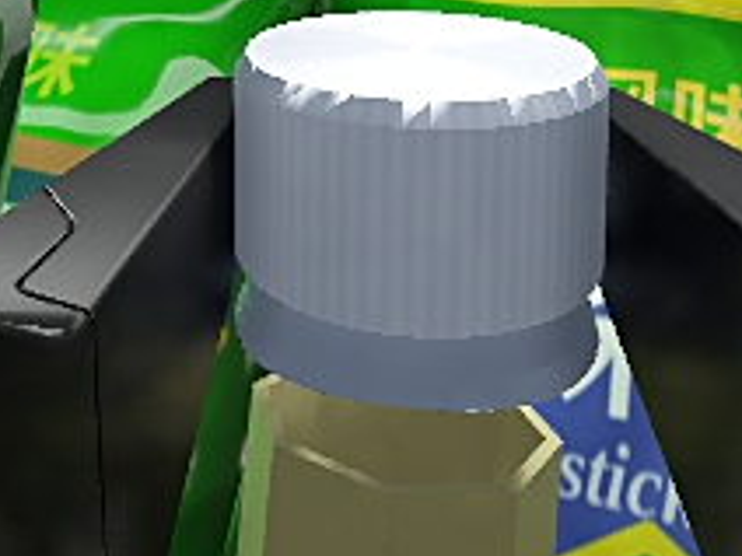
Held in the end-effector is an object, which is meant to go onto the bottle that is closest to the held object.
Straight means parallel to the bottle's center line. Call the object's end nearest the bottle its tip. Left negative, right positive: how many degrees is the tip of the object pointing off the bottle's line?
4°
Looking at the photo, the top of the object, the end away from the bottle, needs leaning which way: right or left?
right
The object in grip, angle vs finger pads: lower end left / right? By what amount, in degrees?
Right, 1°
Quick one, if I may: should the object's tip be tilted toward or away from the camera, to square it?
Toward
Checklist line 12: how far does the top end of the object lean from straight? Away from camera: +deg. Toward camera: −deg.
-9°
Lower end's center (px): [414, 300]
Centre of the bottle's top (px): [402, 412]
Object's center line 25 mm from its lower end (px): [417, 61]
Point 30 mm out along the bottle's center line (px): [428, 114]
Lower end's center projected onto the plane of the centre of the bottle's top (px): [404, 410]
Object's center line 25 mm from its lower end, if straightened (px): [435, 56]
